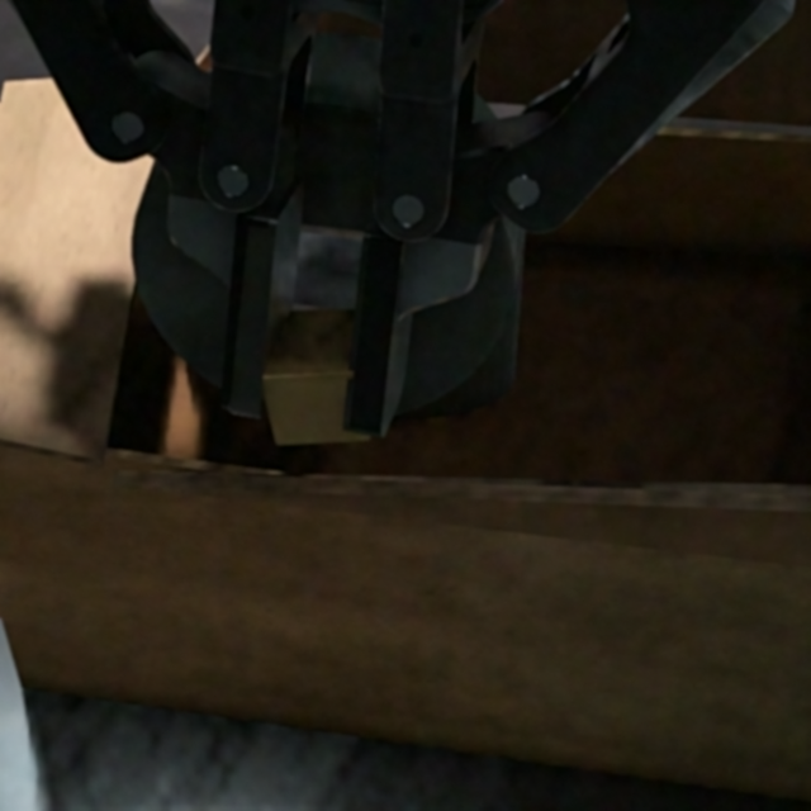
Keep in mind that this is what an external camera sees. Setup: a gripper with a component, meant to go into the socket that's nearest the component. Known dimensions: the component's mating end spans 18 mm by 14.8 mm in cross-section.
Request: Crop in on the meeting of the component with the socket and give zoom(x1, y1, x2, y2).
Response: zoom(170, 140, 510, 480)
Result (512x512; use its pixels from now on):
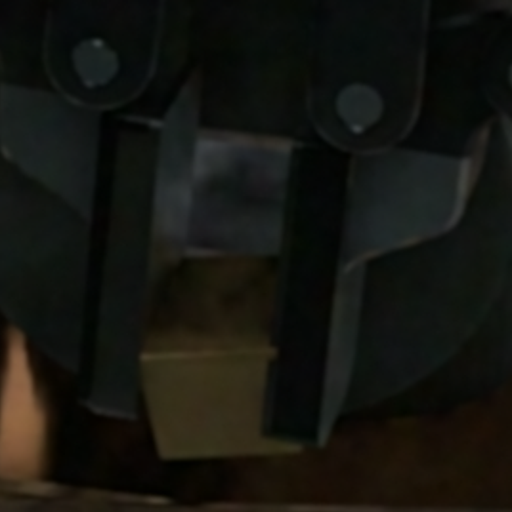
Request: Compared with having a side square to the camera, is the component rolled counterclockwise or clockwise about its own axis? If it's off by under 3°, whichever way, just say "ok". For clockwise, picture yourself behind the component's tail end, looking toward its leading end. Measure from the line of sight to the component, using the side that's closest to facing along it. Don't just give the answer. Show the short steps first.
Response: Across its leading end, its midline runs from (180, 306) to (326, 305)
Square to the camera, that would run from (183, 275) to (323, 336)
So it's rolled about 30° counterclockwise
Final answer: Counterclockwise
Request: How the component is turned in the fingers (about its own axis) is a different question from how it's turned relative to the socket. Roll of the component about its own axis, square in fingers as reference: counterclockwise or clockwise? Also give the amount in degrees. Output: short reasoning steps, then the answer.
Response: Across its leading end, its midline runs from (180, 306) to (326, 305)
Square in the fingers, that would run from (179, 291) to (327, 320)
So it's rolled about 14° counterclockwise
Final answer: 14° counterclockwise
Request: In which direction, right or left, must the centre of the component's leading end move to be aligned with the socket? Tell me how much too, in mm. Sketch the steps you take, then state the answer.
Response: Leading end at (253, 305), socket at (228, 198)
Gap along the axis ≈ 20.6 mm
Pushed straight in, it lands at (277, 205)
Its miss has a component of 49.0 px right
Scale that way ≈ 8.35 px/mm
Offset = 49.0 / 8.35 = 5.9 mm
Final answer: 5.9 mm left
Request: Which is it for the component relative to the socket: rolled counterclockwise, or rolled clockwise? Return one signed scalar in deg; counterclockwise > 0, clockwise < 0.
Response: +14
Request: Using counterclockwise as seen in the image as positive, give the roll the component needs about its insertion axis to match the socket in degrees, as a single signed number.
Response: -14
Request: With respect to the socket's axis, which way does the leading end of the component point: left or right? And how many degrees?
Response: 6° right
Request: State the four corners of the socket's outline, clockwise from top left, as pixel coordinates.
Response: (151, 134), (311, 153), (304, 261), (147, 242)
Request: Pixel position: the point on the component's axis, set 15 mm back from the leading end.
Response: (220, 381)
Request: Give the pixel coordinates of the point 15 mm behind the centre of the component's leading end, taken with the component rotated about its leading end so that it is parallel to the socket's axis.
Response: (234, 383)
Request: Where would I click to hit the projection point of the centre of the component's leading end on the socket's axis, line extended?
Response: (202, 298)
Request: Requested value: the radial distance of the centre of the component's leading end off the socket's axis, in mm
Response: 5.9
